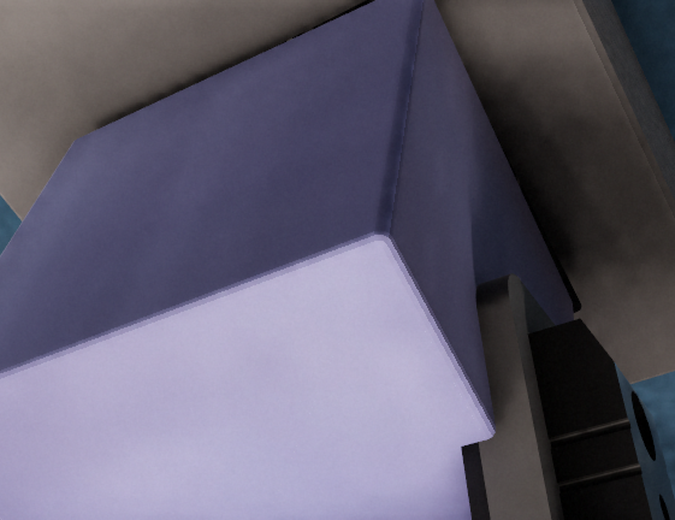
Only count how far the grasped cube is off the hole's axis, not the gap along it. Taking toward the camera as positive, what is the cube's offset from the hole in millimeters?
3 mm
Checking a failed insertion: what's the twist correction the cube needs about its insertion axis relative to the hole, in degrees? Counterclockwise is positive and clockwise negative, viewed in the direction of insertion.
2°
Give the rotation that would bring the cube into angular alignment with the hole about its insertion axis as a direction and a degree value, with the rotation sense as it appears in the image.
anticlockwise 2 deg
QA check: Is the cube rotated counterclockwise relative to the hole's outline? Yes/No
No
